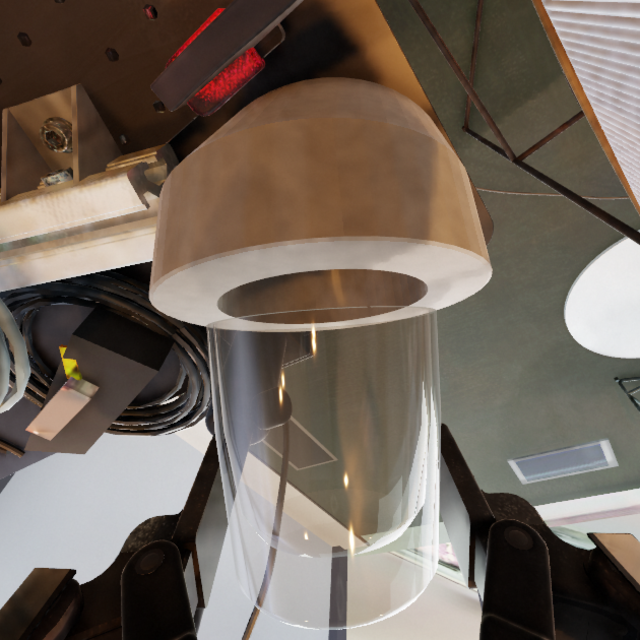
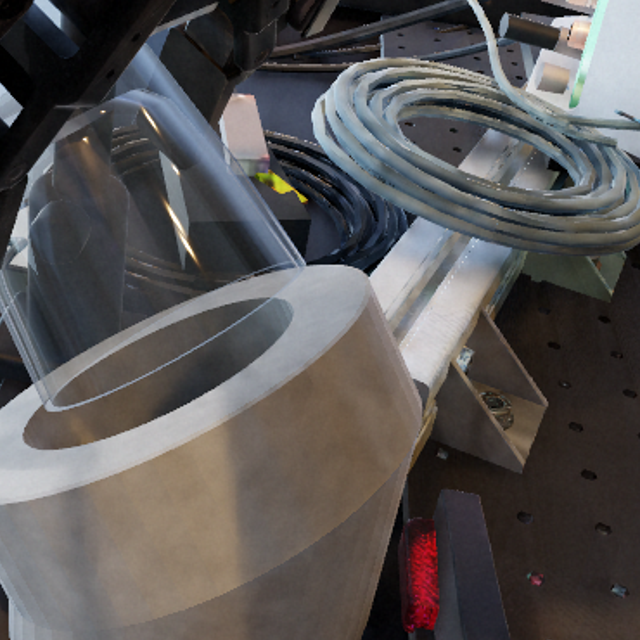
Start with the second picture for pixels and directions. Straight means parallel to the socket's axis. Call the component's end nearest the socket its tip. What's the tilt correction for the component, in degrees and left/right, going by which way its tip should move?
3.4° left
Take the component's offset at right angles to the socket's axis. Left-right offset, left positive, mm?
-8.4 mm
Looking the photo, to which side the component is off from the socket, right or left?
Right
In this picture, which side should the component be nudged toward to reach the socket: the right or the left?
It should be nudged toward the left.
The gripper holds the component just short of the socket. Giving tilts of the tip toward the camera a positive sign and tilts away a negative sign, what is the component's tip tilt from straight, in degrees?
+5.8°
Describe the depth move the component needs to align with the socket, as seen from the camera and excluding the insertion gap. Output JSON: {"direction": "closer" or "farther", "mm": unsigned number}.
{"direction": "farther", "mm": 10.5}
